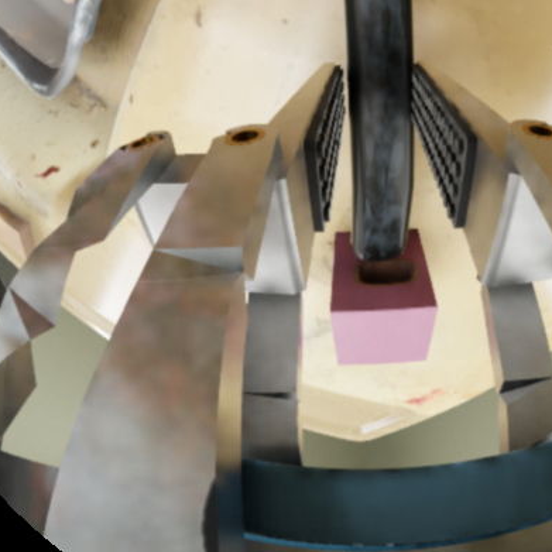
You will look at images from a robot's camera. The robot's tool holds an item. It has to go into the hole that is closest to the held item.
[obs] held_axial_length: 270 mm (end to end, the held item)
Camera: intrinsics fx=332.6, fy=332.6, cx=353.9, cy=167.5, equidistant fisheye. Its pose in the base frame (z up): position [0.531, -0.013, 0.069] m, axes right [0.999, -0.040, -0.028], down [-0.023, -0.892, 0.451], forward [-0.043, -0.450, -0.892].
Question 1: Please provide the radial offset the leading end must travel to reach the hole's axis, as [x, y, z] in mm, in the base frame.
[3.6, 0.0, 8.3]
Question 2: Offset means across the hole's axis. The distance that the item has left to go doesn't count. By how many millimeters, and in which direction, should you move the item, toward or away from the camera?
8.1 mm toward the camera
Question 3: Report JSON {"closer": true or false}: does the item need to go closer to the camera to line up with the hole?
{"closer": true}
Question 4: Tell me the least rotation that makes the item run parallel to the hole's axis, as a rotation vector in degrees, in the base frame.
[-2, 0, 0]
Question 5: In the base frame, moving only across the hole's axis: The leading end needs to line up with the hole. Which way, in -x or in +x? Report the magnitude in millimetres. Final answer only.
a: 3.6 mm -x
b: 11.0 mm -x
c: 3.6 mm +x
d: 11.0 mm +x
c
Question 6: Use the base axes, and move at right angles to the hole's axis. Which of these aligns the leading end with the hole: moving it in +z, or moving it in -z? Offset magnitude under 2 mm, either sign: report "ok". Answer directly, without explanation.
+z
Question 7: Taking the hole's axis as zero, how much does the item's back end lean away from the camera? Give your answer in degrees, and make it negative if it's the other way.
-2
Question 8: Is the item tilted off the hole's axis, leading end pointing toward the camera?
No
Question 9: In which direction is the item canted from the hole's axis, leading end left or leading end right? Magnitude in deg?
0°
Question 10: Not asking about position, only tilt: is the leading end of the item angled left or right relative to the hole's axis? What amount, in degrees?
0°
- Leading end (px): [378, 255]
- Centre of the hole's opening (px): [386, 271]
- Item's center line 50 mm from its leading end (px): [379, 163]
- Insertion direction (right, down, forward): [0.04, 0.89, 0.45]
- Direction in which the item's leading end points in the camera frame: [0.04, 0.88, 0.47]
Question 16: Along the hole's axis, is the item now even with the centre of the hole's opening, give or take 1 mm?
No
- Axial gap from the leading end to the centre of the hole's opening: 3.4 mm
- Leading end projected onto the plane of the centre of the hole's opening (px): [378, 260]
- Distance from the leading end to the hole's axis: 9.0 mm
